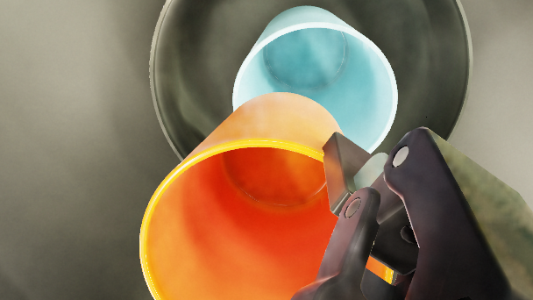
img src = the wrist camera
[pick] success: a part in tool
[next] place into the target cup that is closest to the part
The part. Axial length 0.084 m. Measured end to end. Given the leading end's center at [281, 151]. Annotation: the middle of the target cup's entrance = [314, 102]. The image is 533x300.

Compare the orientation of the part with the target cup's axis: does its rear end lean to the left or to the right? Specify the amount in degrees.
Left, 4 degrees
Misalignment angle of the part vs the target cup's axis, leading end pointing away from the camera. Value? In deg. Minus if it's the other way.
4
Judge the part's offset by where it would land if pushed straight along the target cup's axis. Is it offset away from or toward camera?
Away
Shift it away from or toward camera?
Toward
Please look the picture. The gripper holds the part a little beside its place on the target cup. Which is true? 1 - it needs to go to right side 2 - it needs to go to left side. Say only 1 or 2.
1
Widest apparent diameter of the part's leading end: 126 px
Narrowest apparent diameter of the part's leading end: 116 px
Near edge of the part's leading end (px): [274, 91]
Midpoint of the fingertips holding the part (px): [275, 233]
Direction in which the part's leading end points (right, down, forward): [0.11, -0.27, 0.96]
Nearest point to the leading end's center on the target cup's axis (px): [319, 129]
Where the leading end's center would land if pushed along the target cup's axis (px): [280, 122]
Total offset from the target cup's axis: 19.3 mm
